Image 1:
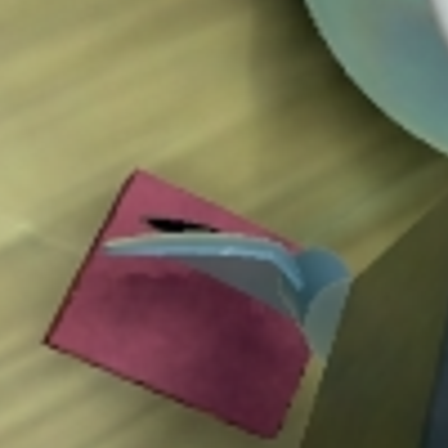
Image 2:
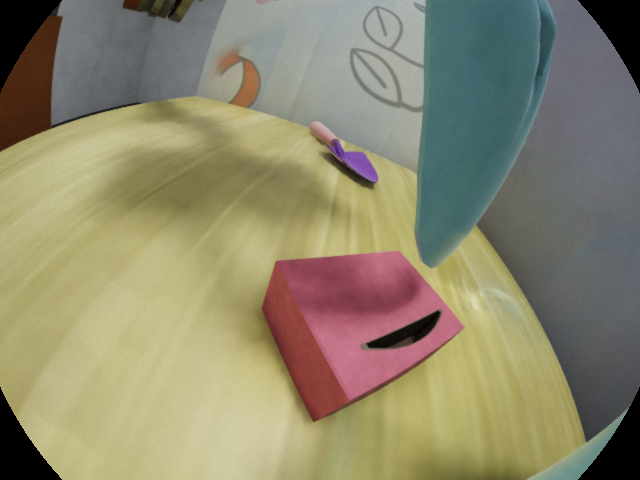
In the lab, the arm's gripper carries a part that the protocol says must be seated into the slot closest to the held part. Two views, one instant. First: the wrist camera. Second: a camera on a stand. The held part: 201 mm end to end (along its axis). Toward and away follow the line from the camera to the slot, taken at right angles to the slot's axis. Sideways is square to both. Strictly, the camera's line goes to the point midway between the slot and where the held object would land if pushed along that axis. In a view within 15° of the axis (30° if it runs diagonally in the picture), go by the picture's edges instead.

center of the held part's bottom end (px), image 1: (218, 276)
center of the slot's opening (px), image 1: (223, 246)
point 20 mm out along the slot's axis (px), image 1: (240, 239)
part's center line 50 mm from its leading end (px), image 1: (271, 280)
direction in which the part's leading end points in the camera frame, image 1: [-0.40, 0.13, 0.91]
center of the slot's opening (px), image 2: (414, 332)
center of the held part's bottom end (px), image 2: (433, 266)
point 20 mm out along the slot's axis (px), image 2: (453, 291)
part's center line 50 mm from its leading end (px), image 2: (510, 109)
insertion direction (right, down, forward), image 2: [-0.34, 0.77, 0.54]
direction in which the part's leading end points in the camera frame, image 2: [-0.27, 0.81, 0.52]
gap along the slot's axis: 20.1 mm
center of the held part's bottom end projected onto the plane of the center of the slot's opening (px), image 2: (399, 307)
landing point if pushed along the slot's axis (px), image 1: (201, 281)
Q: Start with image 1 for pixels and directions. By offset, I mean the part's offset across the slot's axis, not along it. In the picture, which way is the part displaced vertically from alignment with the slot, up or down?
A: Down
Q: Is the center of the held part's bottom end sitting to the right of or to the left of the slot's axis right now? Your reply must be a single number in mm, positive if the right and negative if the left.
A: -5.2
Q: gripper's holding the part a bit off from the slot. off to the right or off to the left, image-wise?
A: to the left
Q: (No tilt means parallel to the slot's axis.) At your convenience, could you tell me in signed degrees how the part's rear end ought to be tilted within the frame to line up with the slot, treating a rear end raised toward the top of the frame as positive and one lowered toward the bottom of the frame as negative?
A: +5°
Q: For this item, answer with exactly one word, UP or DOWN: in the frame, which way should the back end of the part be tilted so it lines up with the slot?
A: UP
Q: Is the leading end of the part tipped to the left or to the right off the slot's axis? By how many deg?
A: left, 1°
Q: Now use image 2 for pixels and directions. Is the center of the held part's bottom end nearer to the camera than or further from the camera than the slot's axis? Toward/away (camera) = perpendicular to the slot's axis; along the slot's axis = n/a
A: further
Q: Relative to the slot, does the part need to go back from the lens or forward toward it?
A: Forward toward the lens, 3.8 mm.
